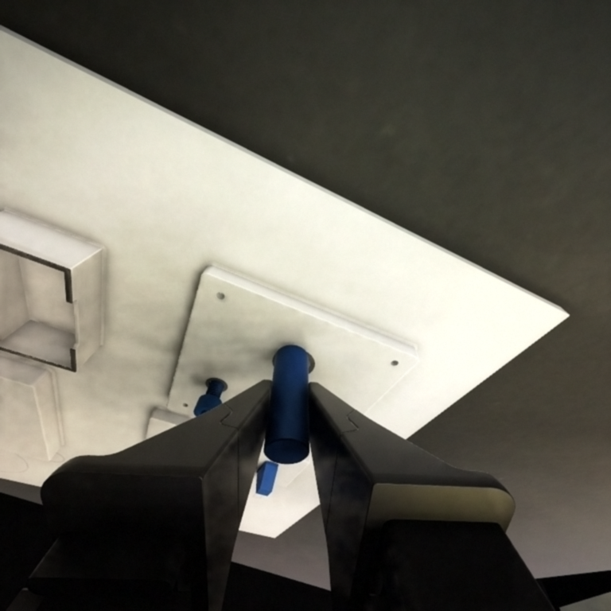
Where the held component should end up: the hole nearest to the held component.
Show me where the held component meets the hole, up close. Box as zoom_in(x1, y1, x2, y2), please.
zoom_in(220, 320, 430, 530)
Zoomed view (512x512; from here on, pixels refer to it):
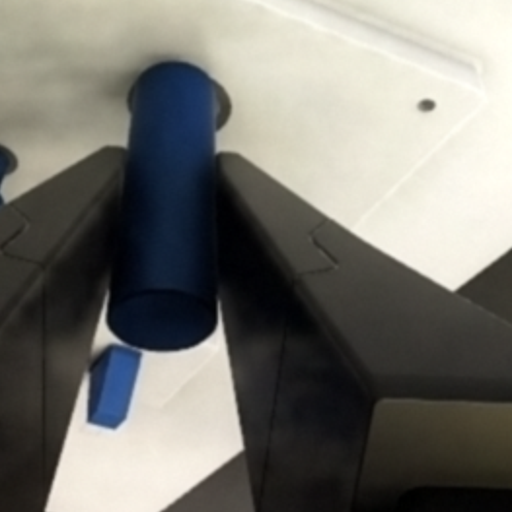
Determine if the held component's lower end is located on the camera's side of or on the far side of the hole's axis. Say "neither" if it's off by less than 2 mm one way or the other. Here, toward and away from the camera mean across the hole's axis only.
camera's side
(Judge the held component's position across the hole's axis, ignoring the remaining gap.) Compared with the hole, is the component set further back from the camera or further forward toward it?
Further forward
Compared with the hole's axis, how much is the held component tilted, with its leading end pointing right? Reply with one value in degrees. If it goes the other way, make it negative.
-3
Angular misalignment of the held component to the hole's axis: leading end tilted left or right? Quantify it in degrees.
left, 3°
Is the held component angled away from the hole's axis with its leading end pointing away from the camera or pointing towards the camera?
away
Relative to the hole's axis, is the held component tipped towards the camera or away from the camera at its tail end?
towards
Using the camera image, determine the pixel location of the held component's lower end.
(174, 89)
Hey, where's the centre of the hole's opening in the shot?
(179, 106)
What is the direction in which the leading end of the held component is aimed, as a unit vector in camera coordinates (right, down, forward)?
[0.00, -0.55, 0.84]
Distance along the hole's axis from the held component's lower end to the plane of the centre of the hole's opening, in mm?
1.5 mm
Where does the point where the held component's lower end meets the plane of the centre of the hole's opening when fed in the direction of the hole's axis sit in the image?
(175, 84)
